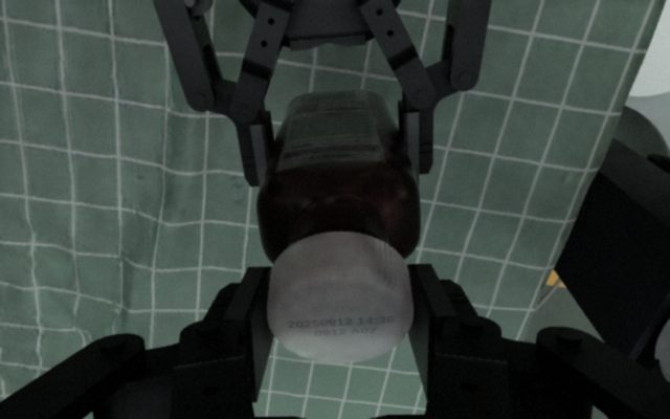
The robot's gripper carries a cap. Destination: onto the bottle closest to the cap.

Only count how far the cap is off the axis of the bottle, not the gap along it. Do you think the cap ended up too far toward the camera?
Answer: Yes
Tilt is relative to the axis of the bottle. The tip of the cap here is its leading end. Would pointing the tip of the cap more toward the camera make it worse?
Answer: Yes
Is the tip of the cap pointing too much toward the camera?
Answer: Yes
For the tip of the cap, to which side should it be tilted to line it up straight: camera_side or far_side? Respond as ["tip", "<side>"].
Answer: ["tip", "far_side"]
